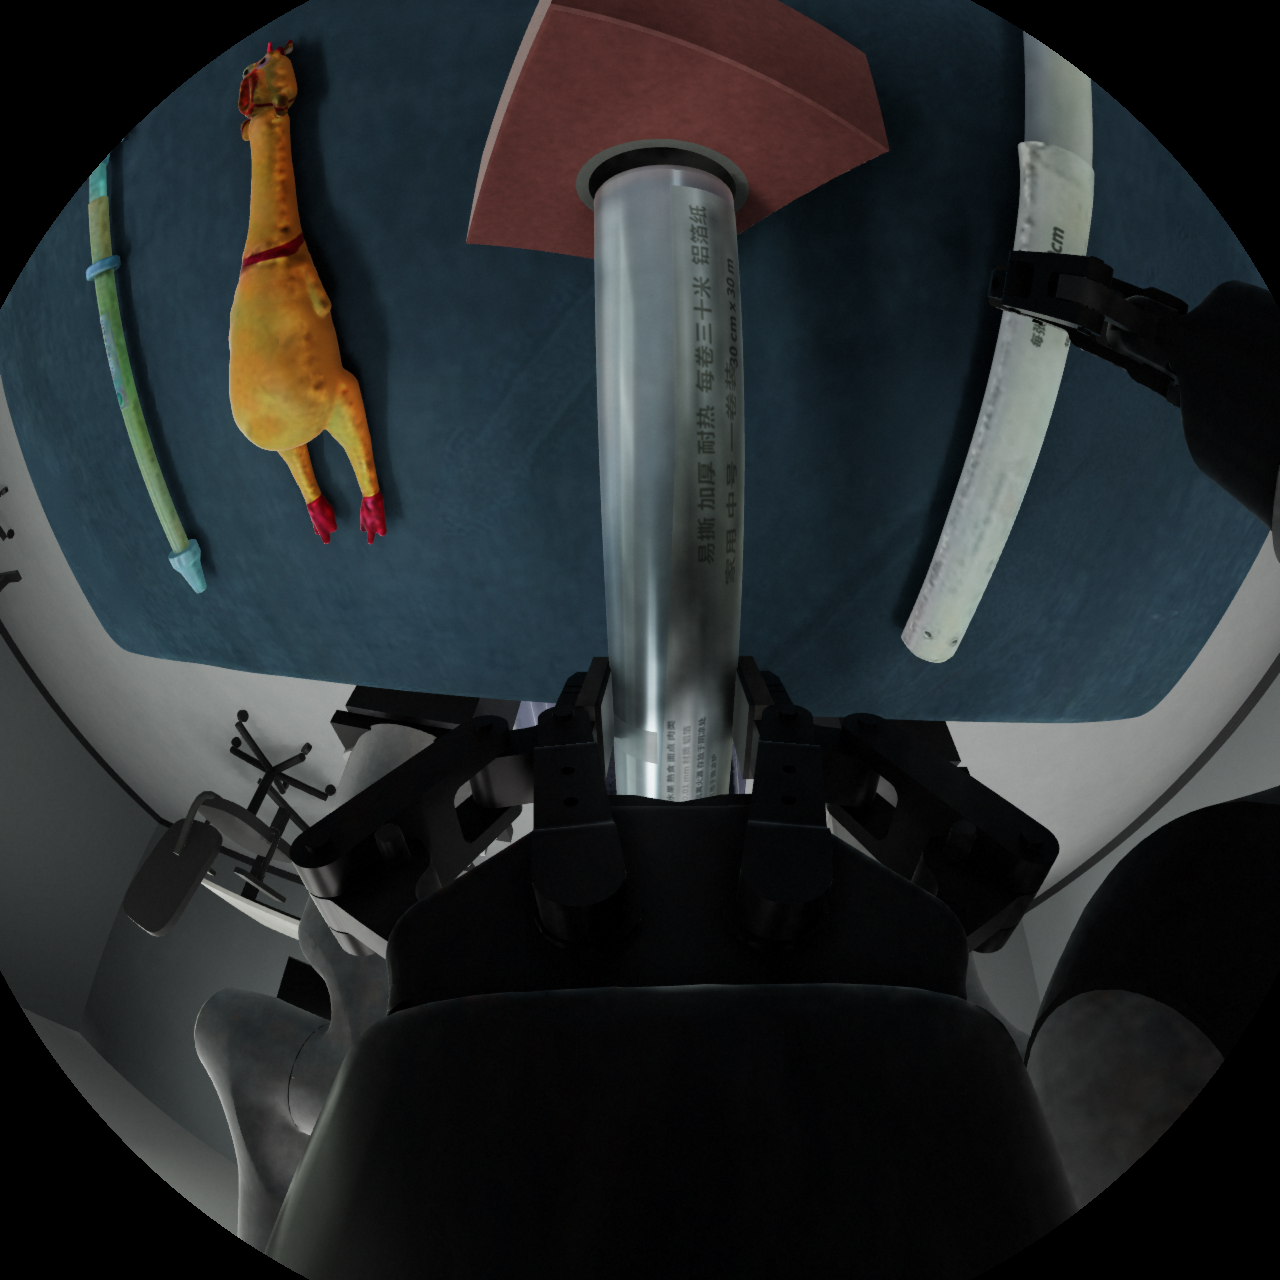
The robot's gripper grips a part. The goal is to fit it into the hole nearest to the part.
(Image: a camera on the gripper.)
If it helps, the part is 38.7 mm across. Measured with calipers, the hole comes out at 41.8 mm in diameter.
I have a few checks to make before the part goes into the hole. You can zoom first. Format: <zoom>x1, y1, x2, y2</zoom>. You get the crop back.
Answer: <zoom>230, 140, 990, 900</zoom>
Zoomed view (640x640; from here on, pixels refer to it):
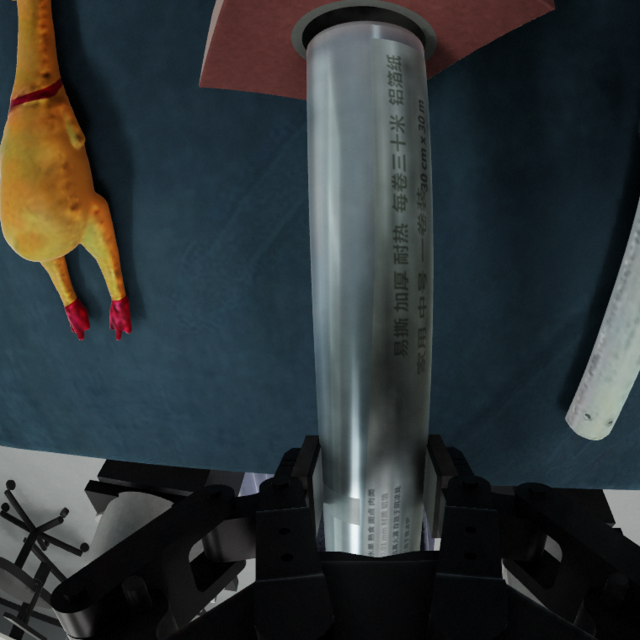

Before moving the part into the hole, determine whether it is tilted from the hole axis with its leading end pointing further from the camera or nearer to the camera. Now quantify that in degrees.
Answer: 6° nearer

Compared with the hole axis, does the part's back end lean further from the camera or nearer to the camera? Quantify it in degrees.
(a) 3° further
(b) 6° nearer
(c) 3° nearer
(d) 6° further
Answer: d
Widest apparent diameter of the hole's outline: 124 px
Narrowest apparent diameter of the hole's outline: 65 px
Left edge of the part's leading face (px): [307, 48]

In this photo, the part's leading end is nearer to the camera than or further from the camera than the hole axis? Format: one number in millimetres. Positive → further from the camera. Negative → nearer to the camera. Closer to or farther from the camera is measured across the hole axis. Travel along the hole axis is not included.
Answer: -3
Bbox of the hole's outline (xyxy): [302, 6, 426, 71]
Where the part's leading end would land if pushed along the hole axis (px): [365, 38]
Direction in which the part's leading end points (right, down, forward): [-0.02, -0.94, -0.35]

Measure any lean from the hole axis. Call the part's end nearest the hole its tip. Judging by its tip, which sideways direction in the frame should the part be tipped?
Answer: Right

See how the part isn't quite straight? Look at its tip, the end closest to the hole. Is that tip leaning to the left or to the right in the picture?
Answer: Left
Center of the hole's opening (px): [364, 42]
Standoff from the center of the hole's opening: 4 mm
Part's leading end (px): [364, 46]
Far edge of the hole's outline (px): [363, 71]
